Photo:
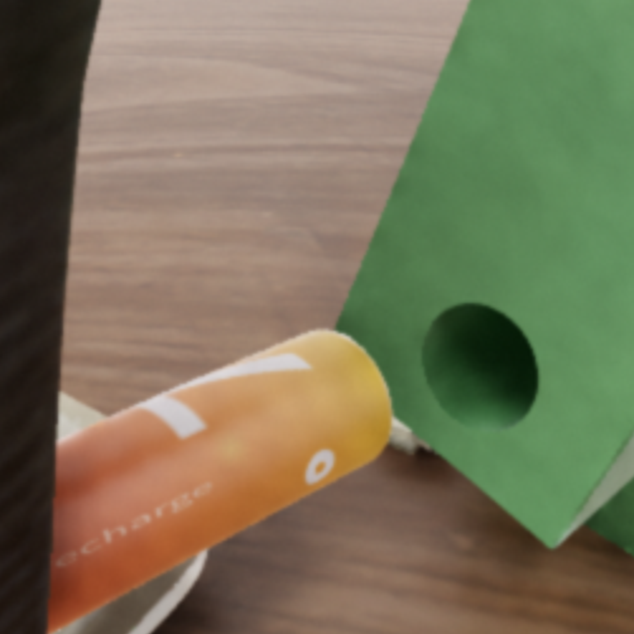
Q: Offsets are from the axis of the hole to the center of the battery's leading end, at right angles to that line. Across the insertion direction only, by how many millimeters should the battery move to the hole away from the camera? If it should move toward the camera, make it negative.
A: -1.5 mm

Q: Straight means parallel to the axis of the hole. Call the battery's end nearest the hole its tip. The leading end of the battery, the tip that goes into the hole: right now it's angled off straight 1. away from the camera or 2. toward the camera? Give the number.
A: 2

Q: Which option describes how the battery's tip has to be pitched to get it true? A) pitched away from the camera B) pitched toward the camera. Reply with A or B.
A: A

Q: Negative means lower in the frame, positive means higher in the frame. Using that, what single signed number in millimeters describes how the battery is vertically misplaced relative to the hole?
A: +2.8 mm

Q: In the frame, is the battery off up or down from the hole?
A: up

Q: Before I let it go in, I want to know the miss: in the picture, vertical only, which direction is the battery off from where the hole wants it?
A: Up
